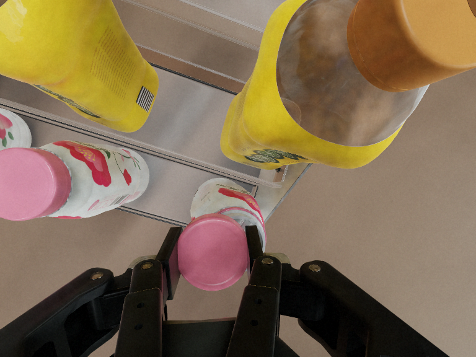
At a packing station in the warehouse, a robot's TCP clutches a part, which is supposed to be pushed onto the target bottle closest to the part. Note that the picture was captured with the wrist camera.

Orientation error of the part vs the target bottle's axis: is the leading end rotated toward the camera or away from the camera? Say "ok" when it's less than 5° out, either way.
ok

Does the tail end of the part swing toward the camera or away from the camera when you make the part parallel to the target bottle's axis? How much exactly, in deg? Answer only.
away, 2.7°

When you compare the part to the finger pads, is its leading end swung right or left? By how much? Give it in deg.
left, 0.2°

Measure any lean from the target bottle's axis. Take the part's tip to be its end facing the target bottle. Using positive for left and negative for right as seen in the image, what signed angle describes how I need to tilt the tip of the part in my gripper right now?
4.8°

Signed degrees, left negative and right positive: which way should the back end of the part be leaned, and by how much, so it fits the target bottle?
+4.8°
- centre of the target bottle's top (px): (237, 244)
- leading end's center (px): (213, 248)
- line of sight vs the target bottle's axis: 16.9°
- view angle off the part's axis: 15.2°
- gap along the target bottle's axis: 3.8 mm
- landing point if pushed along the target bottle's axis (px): (213, 246)
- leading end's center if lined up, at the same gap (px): (238, 246)
